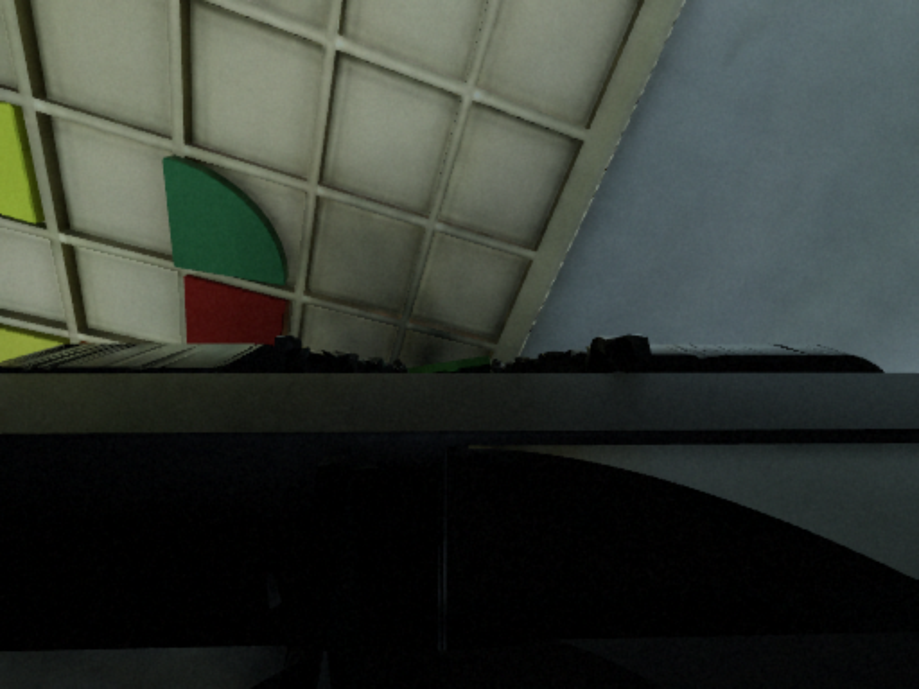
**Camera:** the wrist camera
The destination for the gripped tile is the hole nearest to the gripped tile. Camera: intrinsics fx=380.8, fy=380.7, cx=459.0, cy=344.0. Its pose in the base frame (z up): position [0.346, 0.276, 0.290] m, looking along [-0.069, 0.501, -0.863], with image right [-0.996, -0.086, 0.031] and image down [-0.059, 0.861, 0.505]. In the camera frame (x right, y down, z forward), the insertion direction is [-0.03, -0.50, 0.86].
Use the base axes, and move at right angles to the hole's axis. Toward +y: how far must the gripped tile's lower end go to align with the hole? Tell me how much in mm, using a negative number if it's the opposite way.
+1.3
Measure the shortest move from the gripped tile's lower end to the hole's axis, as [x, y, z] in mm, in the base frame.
[3.5, 1.3, 0.0]
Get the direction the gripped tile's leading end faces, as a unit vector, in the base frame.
[0.00, 0.01, -1.00]
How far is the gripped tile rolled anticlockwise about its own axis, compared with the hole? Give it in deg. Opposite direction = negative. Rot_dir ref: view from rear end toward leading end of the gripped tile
+27
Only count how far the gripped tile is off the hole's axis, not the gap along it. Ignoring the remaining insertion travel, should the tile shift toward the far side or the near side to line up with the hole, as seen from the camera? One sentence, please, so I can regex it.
It should shift toward the far side.
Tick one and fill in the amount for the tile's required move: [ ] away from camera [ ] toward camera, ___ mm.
Away from camera, 1.1 mm
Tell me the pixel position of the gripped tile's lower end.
(450, 399)
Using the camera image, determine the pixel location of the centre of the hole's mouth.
(438, 376)
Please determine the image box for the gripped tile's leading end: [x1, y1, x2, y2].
[394, 354, 500, 439]
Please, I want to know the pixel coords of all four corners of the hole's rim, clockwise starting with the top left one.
(406, 328), (494, 351), (466, 417), (386, 399)
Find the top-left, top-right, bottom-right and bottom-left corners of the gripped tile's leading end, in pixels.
(394, 369), (489, 354), (500, 427), (416, 439)
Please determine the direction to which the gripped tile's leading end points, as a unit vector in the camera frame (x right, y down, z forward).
[-0.03, -0.50, 0.87]
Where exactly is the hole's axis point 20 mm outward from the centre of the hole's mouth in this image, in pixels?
(437, 419)
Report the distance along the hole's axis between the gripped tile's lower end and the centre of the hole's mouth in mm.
13.1 mm
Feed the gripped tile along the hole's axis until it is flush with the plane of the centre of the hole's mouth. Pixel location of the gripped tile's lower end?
(450, 373)
